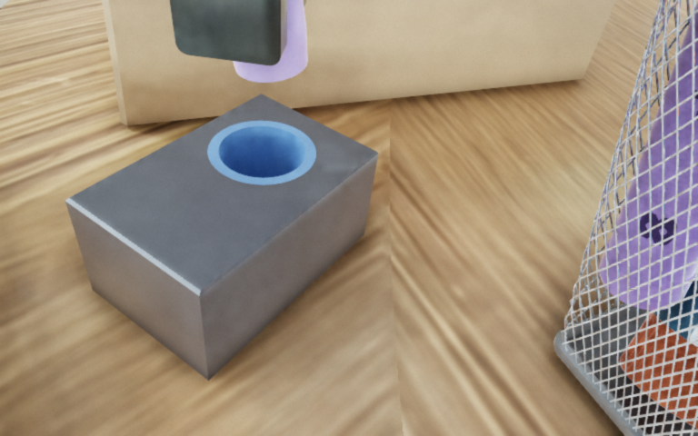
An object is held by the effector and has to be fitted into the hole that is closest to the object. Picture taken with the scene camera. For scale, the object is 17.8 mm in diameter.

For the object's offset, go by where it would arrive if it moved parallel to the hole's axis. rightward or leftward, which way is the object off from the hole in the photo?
rightward
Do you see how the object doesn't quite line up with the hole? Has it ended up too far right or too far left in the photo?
It's ended up too far right.
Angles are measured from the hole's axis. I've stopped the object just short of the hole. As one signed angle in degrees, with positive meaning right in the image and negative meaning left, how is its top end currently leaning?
-9°
